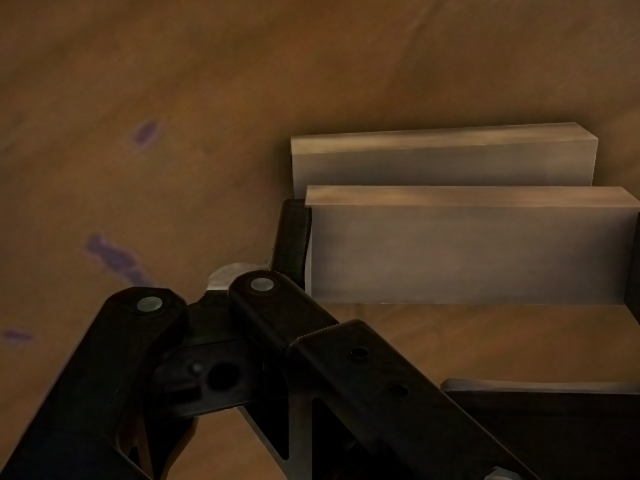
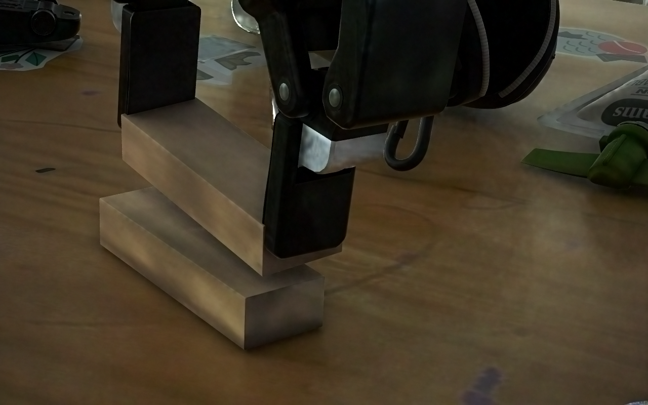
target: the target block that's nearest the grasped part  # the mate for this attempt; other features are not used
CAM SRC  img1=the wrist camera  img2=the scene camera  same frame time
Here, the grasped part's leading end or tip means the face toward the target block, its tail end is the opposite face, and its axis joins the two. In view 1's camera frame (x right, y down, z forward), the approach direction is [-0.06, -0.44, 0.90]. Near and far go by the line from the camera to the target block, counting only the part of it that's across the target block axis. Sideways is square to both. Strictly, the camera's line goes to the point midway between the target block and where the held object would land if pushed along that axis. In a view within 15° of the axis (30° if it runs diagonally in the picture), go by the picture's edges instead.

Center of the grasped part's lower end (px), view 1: (459,233)
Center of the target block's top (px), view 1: (444,193)
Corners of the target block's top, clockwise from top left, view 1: (289,152), (600,137), (586,230), (294,246)
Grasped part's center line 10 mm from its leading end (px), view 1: (466,248)
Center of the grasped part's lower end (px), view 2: (226,203)
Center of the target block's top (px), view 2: (206,234)
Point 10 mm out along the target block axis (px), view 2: (206,200)
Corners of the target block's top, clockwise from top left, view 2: (97,197), (173,181), (327,276), (245,299)
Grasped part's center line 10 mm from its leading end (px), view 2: (226,171)
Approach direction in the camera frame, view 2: [-0.04, 0.92, 0.38]
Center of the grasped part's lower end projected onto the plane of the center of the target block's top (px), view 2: (225,225)
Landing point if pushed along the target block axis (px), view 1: (453,222)

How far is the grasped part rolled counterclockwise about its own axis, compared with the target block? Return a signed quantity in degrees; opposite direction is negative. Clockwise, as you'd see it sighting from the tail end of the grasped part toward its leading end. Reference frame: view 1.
-2

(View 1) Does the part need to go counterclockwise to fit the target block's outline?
Yes

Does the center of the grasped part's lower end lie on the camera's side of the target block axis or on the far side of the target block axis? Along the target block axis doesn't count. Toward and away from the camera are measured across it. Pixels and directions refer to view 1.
Far side

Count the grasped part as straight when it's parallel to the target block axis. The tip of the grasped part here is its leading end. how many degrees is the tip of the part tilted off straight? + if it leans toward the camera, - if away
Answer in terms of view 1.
-6°

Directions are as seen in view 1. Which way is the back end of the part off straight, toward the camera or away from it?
Toward the camera, by 6°.

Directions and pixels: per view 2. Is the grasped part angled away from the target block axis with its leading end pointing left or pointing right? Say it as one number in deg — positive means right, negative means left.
1

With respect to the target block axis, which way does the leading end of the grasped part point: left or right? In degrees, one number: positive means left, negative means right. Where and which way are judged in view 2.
-1
